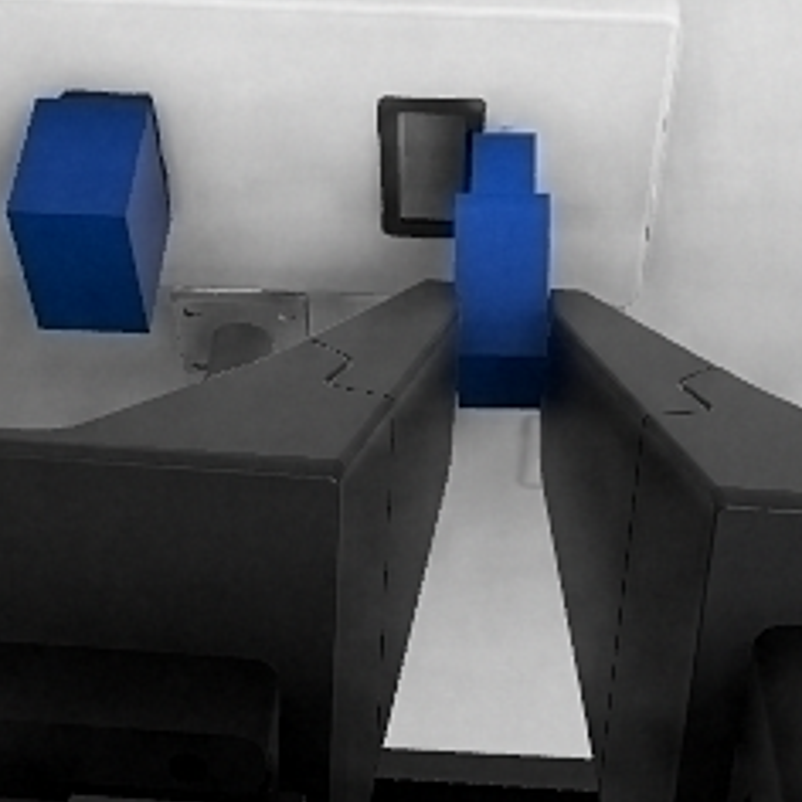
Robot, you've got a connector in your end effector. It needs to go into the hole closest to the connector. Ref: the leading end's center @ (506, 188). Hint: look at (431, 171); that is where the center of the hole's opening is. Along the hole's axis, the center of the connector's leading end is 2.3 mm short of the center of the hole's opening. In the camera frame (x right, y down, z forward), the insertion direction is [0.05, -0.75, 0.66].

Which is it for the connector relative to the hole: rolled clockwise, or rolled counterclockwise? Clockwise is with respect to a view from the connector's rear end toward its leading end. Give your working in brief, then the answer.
Across its leading end, its midline runs from (476, 188) to (536, 188)
Matched to the hole, that would run from (476, 187) to (536, 190)
So it's rolled about 4° counterclockwise
=> Counterclockwise
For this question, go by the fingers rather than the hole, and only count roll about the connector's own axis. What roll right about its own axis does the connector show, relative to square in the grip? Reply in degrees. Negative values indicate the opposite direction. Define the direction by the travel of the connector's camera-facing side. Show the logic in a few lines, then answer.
Across its leading end, its midline runs from (476, 188) to (536, 188)
Square in the fingers, that would run from (476, 187) to (536, 190)
So it's rolled about 5° left
=> -5
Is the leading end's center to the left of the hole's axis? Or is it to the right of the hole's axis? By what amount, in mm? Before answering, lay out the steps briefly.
Leading end at (506, 188), hole at (431, 171)
Gap along the axis ≈ 2.3 mm
Pushed straight in, it lands at (506, 172)
Its miss has a component of 75.4 px right
Scale that way ≈ 8.95 px/mm
Offset = 75.4 / 8.95 = 8.4 mm
=> 8.4 mm right
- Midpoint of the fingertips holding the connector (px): (511, 316)
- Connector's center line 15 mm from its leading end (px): (503, 297)
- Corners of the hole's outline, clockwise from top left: (397, 112), (466, 114), (463, 226), (398, 223)
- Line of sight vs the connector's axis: 49°
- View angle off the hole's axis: 50°
